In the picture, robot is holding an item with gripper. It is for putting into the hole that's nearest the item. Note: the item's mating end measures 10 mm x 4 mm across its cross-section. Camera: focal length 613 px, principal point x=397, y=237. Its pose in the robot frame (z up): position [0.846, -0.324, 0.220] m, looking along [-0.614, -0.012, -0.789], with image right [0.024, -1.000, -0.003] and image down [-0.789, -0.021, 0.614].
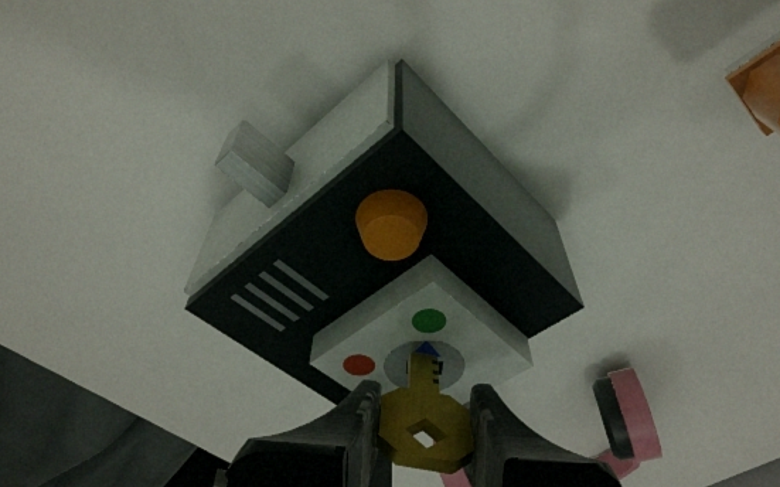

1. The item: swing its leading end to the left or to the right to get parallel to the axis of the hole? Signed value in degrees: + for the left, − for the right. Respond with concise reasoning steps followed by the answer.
Leading end at x=422, y=355
50 mm back along its center line: x=425, y=453
If it were straight, that would be at x=427, y=485
The difference has a component of 1.4 px to the left
At about 3.47 px/mm, that's 1.4 / 3.47 = 0.4 mm
Its rear end leans asin(0.4 / 50) = 0° that way
So: 0

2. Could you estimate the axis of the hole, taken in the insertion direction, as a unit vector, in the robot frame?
[0.00, 0.00, -1.00]

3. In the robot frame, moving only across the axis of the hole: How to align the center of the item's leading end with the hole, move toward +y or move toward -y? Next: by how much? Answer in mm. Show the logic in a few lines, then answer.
Move to the right ≈ 0.4 mm, along [0.08, -1.00, 0.00]
Move away from the viewer ≈ 8.1 mm, along [-1.00, -0.08, 0.00]
y: 0.4 × -1.0 + 8.1 × -0.08 = -1.0 mm
So: 1.0 mm -y

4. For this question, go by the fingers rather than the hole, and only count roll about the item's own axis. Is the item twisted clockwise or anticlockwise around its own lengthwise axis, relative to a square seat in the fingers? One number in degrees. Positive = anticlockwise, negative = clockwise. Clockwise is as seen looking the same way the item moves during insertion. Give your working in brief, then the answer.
Across its leading end, its midline runs from x=410, y=353 to x=435, y=357
Square in the fingers, that would run from x=410, y=354 to x=435, y=355
So it's rolled about 9° clockwise
So: -9

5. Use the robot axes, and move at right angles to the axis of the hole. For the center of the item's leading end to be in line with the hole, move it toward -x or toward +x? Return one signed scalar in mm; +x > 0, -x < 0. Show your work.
Move to the right ≈ 0.4 mm, along [0.08, -1.00, 0.00]
Move away from the viewer ≈ 8.1 mm, along [-1.00, -0.08, 0.00]
x: 0.4 × 0.08 + 8.1 × -1.0 = -8.1 mm
So: -8.1

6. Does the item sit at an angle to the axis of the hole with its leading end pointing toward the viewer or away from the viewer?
away

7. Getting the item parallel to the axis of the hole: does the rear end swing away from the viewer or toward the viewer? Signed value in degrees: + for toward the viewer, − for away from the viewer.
-16

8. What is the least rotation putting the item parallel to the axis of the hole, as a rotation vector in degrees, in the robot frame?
[2, -16, 0]

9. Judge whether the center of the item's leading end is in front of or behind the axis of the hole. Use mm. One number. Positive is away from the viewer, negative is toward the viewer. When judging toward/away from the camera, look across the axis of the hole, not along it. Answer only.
-8.1

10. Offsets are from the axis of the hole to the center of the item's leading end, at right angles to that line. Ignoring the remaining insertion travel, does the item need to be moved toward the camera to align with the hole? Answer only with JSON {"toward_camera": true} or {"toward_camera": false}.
{"toward_camera": false}

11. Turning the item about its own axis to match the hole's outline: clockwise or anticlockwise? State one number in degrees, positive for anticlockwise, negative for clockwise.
+9

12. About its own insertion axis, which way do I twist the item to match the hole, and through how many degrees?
Counterclockwise, through 9 degrees.

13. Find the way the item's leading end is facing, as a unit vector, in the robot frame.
[-0.27, -0.03, -0.96]

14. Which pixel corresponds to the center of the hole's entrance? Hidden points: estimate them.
x=424, y=367

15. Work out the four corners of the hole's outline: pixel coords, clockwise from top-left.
x=408, y=362, x=441, y=362, x=440, y=373, x=407, y=372

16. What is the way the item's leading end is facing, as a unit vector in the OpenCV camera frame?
[0.02, -0.38, 0.92]

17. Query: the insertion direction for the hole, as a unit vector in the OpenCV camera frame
[0.00, -0.61, 0.79]

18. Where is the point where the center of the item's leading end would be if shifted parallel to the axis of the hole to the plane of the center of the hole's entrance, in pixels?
x=422, y=352
